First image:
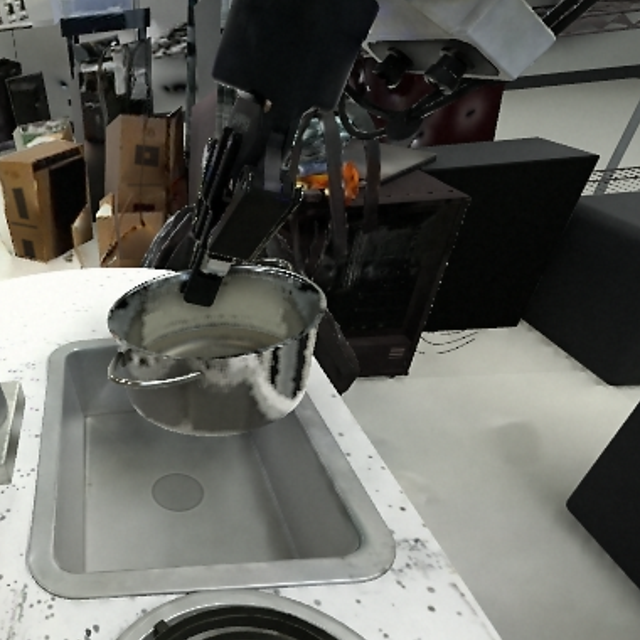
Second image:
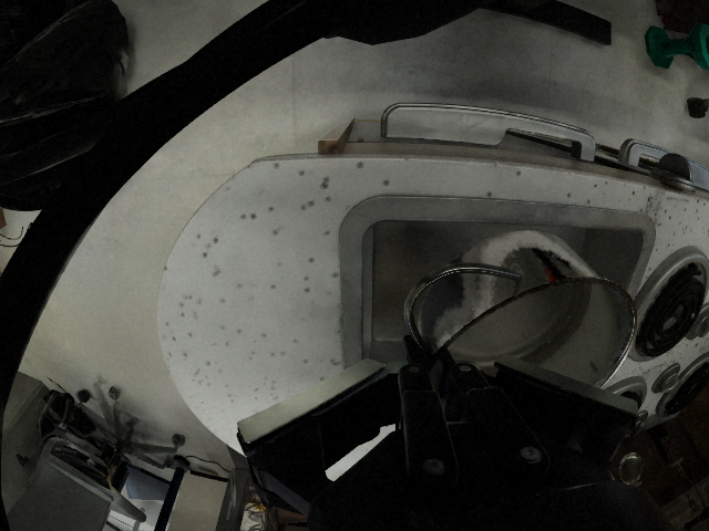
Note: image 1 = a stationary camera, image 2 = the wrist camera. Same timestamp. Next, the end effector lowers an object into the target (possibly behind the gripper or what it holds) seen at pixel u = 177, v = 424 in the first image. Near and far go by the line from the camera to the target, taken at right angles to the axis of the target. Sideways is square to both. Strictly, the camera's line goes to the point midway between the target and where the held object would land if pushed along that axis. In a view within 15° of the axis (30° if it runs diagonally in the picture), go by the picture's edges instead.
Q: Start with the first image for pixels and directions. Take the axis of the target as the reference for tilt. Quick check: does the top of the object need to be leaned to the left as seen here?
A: No.
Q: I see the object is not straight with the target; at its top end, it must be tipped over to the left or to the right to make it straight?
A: It must be tipped to the right.
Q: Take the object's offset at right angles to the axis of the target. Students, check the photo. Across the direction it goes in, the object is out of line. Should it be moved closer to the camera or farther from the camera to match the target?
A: Closer
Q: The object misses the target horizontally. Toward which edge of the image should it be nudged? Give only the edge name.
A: left
